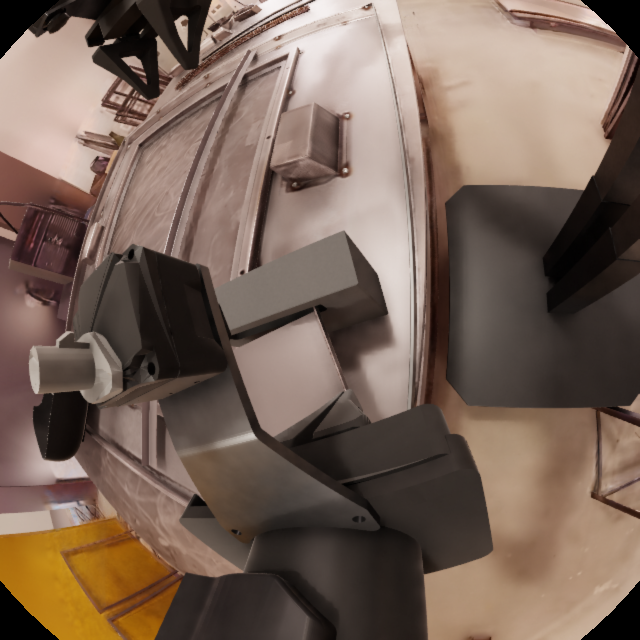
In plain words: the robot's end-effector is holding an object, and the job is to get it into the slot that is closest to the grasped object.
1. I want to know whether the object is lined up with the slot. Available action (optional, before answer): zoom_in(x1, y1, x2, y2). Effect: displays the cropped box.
zoom_in(130, 260, 350, 480)
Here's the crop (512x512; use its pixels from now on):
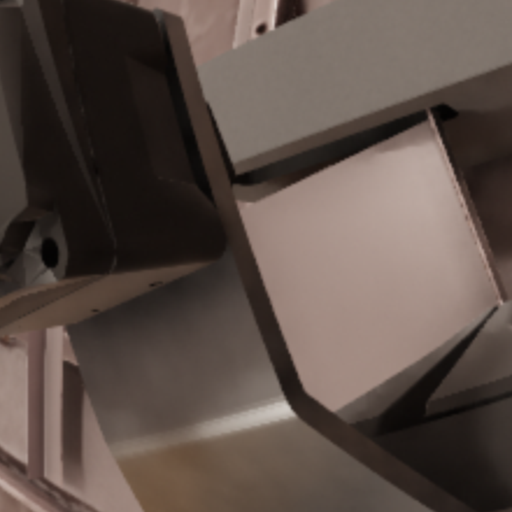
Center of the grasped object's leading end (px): (319, 167)
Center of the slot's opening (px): (333, 150)
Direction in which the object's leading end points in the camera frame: [-0.34, -0.90, 0.26]
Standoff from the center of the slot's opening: 5.9 mm
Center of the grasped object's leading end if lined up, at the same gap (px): (336, 168)
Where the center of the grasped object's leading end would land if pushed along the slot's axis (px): (316, 148)
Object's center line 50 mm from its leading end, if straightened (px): (345, 337)

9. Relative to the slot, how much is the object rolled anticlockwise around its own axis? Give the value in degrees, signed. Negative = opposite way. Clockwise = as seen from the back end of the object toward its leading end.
-4

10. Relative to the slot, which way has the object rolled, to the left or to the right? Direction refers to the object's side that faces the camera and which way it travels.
Right

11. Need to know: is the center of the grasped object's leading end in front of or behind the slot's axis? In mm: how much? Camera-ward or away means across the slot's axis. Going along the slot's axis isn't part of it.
Hard to tell from this view: somewhere between 10.0 mm in front and 1.0 mm behind. I'd look again from closer, or from another side.

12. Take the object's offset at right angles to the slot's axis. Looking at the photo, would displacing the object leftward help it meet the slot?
No

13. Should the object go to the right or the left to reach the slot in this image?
The right
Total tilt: 9°
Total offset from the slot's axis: 6.6 mm
